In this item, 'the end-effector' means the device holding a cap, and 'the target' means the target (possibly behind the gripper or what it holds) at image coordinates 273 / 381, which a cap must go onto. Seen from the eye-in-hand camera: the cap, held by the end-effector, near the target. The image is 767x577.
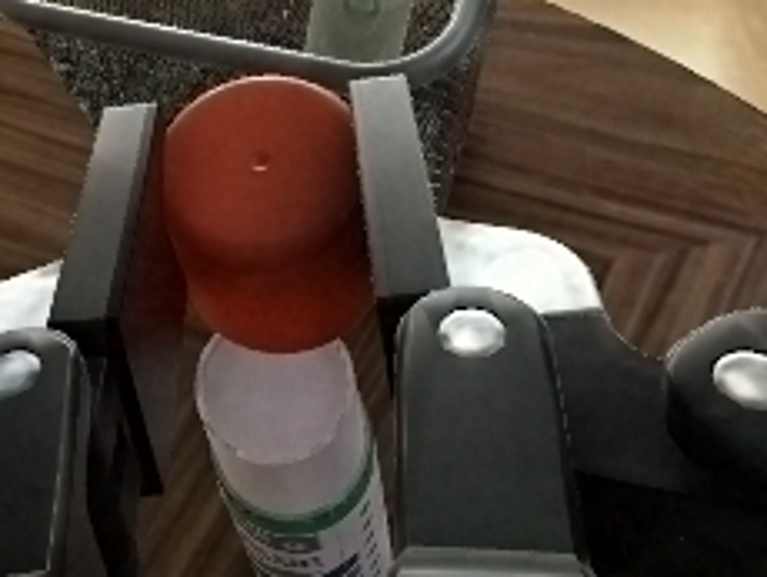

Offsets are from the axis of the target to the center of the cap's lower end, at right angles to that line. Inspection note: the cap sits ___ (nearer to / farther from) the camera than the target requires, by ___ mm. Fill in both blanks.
Farther from, 1.9 mm
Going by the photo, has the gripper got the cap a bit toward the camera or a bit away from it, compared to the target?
A bit away from the camera, 1.9 mm.
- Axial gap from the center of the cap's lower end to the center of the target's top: 29.8 mm
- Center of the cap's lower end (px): (283, 254)
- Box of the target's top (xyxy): [194, 305, 354, 464]
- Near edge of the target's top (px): (293, 463)
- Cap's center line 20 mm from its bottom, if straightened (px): (263, 165)
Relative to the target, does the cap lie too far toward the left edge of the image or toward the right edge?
It lies too far toward the right edge.
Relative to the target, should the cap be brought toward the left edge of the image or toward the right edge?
It should be brought toward the left edge.
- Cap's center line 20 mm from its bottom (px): (261, 168)
